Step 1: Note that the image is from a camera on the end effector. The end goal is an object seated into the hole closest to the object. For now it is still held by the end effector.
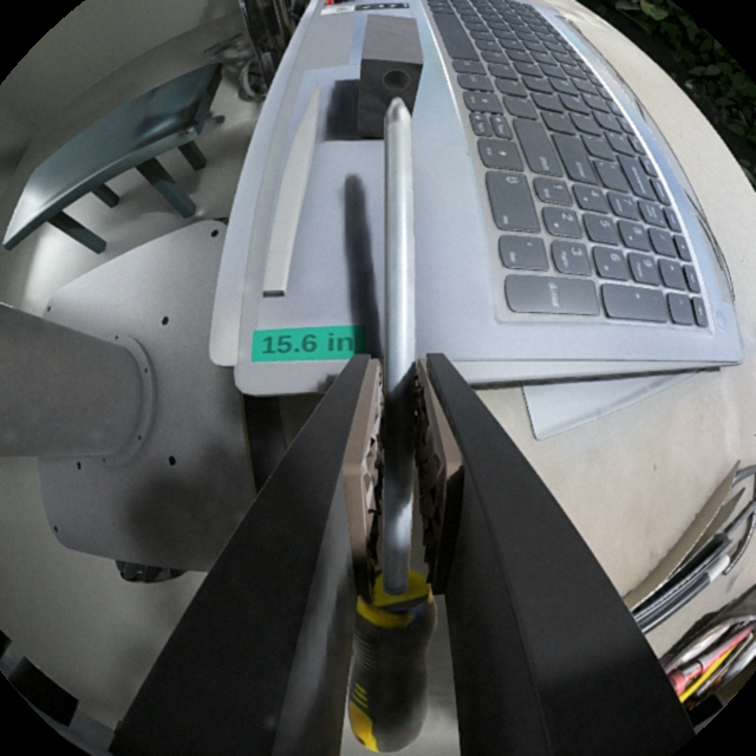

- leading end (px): [397, 97]
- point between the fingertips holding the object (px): [398, 406]
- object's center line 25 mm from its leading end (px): [398, 161]
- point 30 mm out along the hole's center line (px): [397, 128]
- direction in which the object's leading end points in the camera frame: [0.00, -1.00, -0.09]
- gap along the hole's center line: 19.6 mm
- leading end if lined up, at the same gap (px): [396, 109]
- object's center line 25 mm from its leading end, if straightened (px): [397, 148]
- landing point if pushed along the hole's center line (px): [396, 70]
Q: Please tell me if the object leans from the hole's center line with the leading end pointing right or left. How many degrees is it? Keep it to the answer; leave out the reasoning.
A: 0°
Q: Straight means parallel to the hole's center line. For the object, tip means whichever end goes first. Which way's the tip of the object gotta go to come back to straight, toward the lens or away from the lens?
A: Away
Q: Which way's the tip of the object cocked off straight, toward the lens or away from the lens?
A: Toward
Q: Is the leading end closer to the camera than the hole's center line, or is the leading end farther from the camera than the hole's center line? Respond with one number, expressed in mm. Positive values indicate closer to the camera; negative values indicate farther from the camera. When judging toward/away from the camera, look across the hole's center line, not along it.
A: 4.6
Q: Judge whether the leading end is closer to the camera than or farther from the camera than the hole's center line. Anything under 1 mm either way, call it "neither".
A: closer
